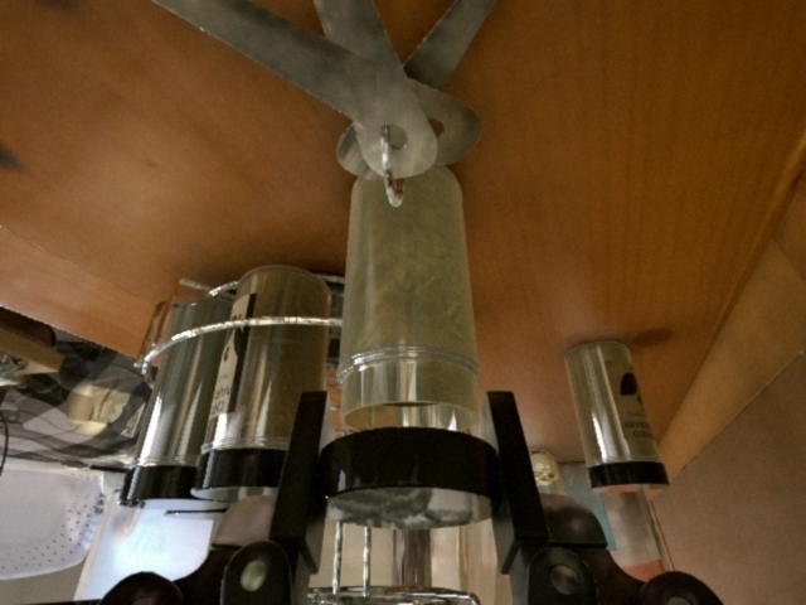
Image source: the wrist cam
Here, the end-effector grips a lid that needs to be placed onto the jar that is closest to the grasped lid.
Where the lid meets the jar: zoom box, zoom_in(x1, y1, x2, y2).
zoom_in(270, 280, 580, 590)
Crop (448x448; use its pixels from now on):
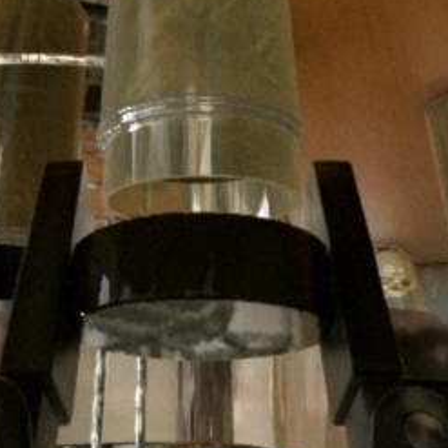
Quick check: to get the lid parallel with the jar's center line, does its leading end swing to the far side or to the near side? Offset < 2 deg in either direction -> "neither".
near side
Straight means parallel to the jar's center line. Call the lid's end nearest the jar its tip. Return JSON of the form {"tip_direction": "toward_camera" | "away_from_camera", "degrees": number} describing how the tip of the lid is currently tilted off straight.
{"tip_direction": "away_from_camera", "degrees": 8}
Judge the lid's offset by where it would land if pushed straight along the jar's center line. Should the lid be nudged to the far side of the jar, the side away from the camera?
Yes
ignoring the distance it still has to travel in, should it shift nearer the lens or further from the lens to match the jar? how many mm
further from the lens, 9.7 mm
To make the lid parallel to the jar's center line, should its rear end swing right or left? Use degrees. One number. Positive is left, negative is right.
0
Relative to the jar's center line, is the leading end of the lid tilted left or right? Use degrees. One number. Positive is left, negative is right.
0
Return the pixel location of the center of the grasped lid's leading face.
x=200, y=259
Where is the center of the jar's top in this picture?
x=201, y=204
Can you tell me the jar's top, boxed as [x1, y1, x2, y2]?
[101, 174, 302, 226]
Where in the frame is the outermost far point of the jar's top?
x=201, y=226
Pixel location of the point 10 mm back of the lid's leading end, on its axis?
x=200, y=320
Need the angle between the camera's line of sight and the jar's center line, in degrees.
76
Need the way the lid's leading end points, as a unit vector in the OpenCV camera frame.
[0.00, -0.79, 0.62]
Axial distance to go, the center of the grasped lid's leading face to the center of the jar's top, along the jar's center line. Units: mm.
12.2 mm
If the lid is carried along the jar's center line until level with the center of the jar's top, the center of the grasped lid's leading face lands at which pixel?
x=199, y=191
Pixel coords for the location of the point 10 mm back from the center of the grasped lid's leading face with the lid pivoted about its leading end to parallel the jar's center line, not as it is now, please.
x=200, y=321
